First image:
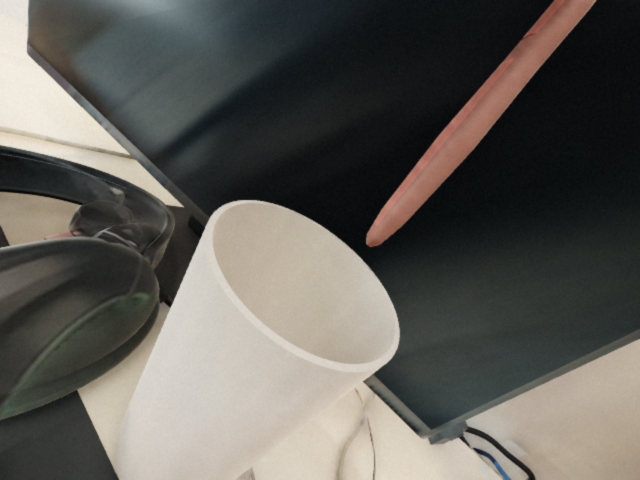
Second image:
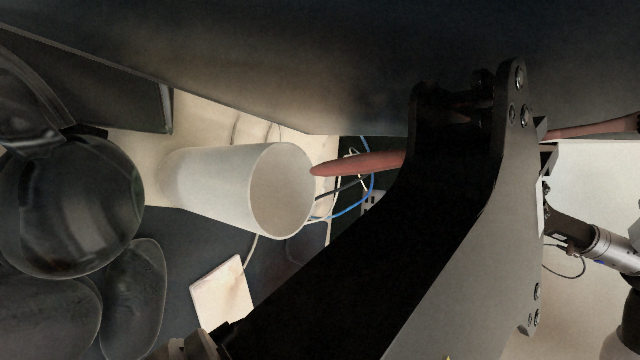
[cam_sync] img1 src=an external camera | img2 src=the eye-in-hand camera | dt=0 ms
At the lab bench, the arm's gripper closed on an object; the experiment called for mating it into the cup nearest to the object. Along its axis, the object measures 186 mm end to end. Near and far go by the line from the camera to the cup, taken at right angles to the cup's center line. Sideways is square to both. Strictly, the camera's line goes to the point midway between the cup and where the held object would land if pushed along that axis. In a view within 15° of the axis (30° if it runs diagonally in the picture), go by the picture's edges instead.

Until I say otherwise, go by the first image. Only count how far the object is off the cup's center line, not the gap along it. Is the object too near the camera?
No

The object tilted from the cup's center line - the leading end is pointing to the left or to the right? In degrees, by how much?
left, 1°

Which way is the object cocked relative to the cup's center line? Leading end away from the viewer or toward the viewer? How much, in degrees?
toward, 9°

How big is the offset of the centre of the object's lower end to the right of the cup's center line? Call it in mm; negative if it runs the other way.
11.3

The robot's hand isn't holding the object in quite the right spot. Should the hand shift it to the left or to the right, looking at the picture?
It should shift it to the left.

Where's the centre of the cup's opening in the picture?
(314, 263)

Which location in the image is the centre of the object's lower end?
(368, 245)

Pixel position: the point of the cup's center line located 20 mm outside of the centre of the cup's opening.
(347, 219)

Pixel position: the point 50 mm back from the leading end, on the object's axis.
(463, 132)

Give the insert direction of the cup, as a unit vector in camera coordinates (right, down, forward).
[-0.54, 0.75, 0.38]

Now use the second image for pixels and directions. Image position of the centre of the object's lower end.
(310, 171)

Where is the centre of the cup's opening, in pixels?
(286, 191)

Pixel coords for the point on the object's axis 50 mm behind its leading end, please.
(370, 162)

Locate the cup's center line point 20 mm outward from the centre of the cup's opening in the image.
(307, 193)

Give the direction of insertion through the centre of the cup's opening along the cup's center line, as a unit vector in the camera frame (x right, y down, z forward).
[-0.81, -0.06, 0.59]

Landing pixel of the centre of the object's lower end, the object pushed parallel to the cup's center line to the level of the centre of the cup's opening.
(297, 170)

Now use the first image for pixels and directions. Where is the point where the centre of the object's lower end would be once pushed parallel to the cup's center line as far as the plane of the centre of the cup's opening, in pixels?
(348, 268)
